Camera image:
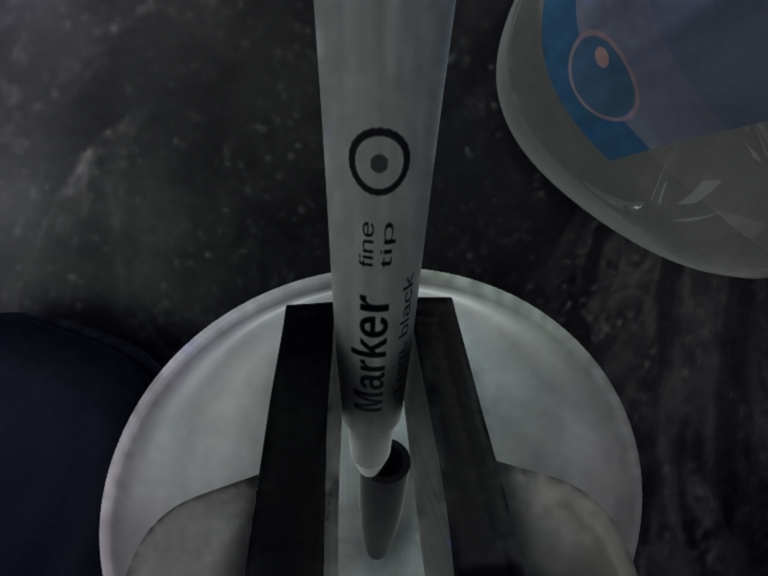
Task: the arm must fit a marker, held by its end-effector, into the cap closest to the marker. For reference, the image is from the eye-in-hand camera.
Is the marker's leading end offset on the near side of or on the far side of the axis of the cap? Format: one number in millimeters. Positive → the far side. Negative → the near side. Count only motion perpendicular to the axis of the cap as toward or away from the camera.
-7.3
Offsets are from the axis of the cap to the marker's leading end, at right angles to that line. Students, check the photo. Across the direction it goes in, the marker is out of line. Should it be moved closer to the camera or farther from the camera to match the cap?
Farther
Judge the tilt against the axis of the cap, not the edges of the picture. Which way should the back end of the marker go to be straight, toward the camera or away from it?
Away from the camera, by 12°.
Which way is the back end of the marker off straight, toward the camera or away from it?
Toward the camera, by 12°.
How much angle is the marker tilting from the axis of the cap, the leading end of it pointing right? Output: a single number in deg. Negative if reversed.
0
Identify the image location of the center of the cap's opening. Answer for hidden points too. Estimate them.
(385, 460)
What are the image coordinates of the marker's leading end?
(369, 477)
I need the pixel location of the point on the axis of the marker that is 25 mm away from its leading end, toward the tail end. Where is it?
(370, 431)
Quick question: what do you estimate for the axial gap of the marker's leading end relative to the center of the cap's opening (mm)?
3.8 mm
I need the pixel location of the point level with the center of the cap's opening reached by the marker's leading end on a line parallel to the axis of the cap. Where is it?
(368, 486)
